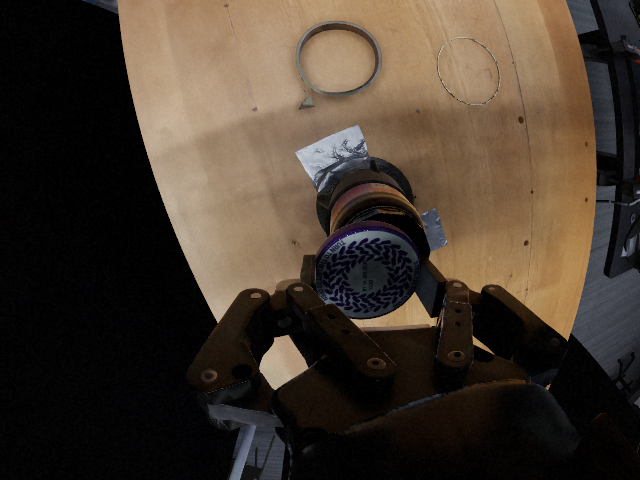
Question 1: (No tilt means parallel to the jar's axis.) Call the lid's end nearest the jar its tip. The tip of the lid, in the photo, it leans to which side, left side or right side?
left
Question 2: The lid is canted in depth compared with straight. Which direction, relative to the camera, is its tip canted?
Toward the camera
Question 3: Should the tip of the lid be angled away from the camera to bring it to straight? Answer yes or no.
yes
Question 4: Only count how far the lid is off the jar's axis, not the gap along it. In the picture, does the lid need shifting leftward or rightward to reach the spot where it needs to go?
It needs shifting rightward.
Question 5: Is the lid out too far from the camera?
Yes
